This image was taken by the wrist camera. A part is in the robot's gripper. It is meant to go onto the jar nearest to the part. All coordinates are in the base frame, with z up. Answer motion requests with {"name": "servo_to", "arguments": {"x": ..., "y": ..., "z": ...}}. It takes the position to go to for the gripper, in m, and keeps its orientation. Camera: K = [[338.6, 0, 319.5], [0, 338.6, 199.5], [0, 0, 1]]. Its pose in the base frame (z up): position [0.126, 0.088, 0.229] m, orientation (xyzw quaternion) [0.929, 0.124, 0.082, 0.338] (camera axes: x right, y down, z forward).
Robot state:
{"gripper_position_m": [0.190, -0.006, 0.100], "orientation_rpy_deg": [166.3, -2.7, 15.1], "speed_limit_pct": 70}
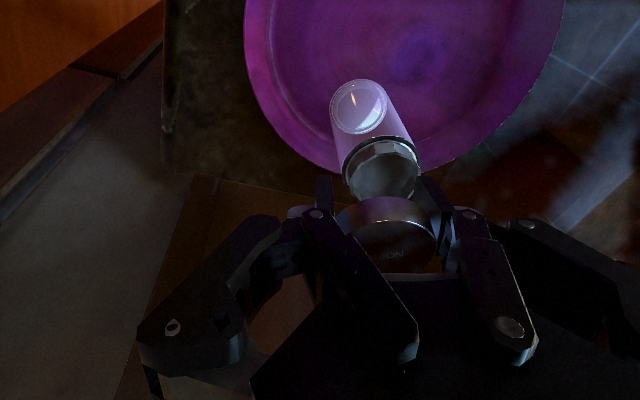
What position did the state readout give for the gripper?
[0.190, -0.006, 0.100]
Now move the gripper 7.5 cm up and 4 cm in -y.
{"name": "servo_to", "arguments": {"x": 0.190, "y": -0.046, "z": 0.175}}
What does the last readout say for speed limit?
70%
